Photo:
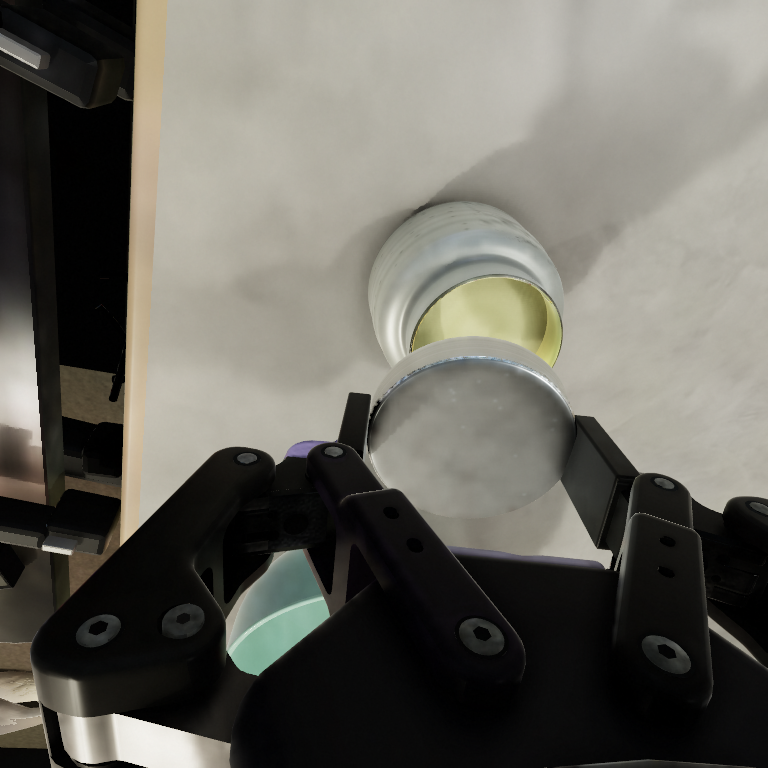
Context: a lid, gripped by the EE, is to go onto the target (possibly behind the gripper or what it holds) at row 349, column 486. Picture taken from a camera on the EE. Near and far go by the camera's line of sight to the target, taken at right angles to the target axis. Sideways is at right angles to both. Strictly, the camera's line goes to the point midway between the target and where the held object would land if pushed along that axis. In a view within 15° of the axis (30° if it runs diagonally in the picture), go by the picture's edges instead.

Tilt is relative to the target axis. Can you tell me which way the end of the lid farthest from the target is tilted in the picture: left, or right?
Left

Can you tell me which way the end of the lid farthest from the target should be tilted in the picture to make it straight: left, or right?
Right

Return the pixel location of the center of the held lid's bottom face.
(467, 422)

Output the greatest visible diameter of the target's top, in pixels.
160 px

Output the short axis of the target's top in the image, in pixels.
130 px

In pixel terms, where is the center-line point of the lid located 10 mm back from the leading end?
(469, 441)

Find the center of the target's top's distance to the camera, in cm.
20.3 cm

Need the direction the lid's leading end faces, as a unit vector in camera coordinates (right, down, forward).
[0.07, -0.55, 0.83]

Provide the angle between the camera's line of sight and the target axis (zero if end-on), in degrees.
33 degrees

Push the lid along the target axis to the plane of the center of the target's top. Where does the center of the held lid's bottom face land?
(445, 366)
